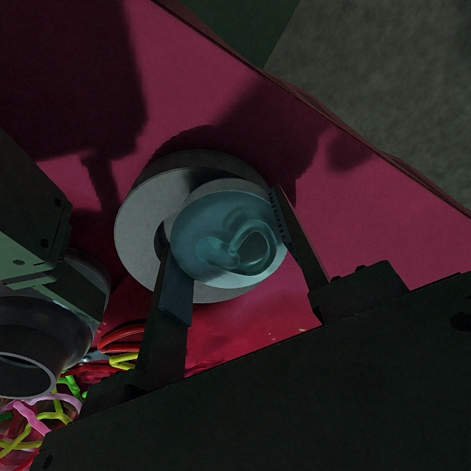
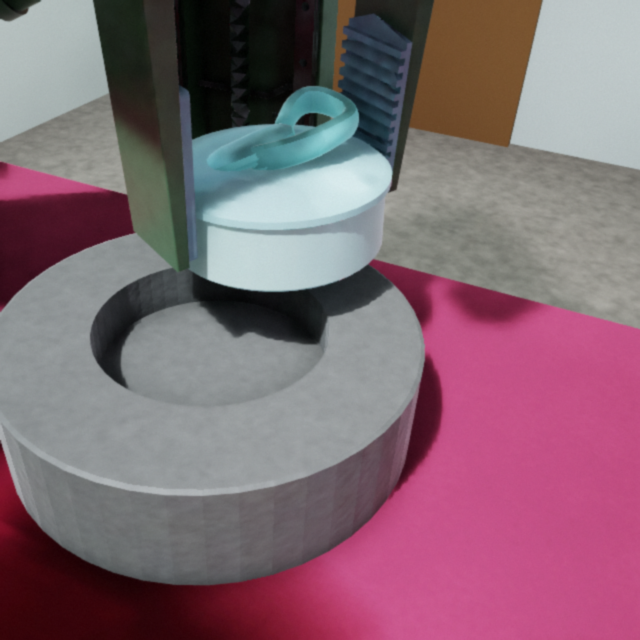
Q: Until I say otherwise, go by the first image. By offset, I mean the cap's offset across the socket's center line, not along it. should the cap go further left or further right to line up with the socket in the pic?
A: further left
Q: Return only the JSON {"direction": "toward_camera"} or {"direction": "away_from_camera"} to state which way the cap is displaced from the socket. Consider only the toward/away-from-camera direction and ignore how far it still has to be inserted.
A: {"direction": "toward_camera"}
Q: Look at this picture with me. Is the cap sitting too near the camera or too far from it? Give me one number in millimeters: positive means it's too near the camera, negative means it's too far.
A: +27.2 mm
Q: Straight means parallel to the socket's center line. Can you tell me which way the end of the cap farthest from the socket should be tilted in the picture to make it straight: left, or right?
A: Right
